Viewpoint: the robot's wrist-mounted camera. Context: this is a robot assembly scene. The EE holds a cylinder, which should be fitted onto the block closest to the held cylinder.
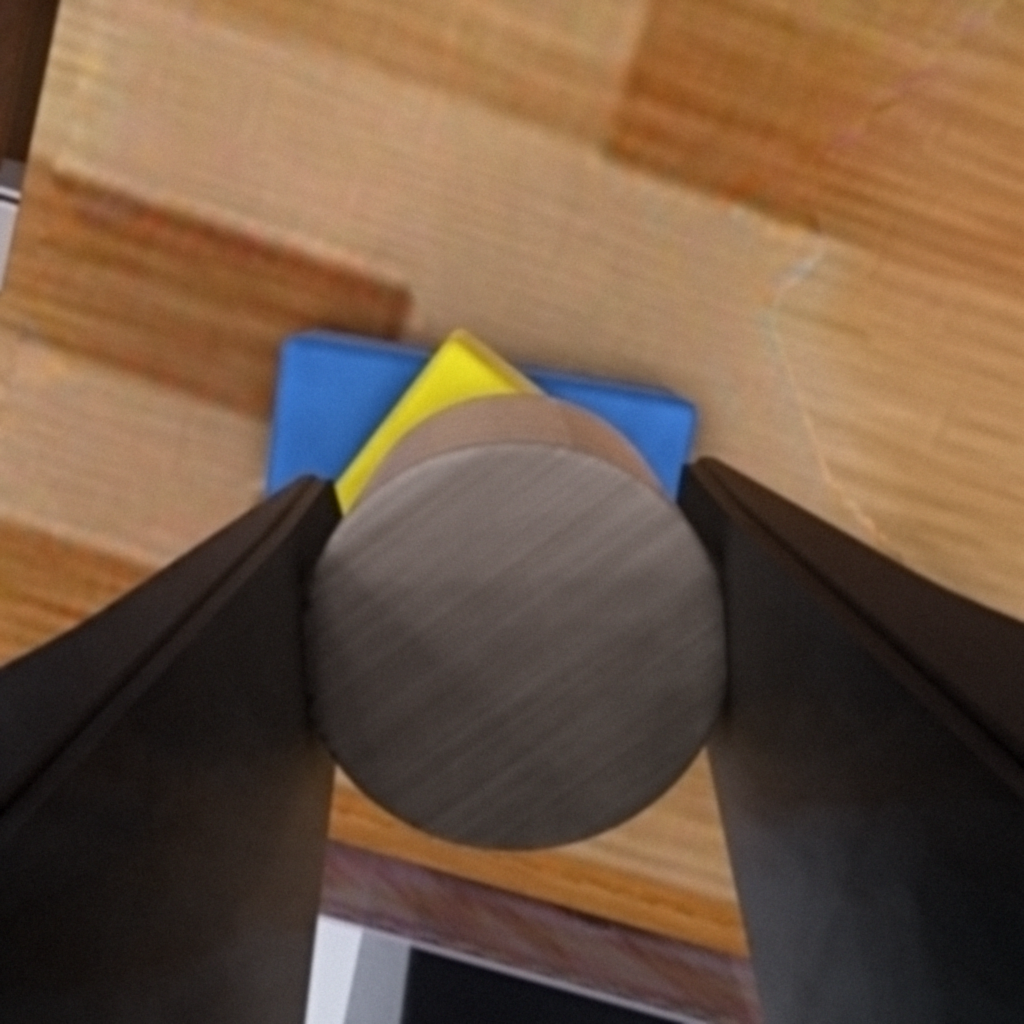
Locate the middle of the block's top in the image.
[479, 514]

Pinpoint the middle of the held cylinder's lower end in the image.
[512, 550]

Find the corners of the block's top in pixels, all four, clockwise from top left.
[450, 334], [658, 499], [505, 682], [300, 530]

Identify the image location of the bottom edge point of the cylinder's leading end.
[512, 698]

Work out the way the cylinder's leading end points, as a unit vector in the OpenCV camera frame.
[-0.01, -0.22, 0.97]

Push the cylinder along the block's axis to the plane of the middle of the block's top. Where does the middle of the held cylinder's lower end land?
[508, 487]

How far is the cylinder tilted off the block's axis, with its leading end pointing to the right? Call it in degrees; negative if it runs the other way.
0

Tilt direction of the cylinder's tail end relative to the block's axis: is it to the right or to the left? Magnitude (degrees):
0°

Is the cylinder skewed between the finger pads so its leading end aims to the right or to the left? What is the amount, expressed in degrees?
0°

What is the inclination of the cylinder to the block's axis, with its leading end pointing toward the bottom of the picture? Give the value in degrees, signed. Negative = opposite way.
-1

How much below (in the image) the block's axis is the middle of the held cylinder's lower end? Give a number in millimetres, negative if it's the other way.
-3

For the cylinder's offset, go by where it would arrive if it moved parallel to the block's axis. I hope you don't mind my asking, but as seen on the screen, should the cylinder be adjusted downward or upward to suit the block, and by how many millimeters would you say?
Downward, 3 mm

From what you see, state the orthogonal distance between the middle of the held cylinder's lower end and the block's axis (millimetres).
5 mm
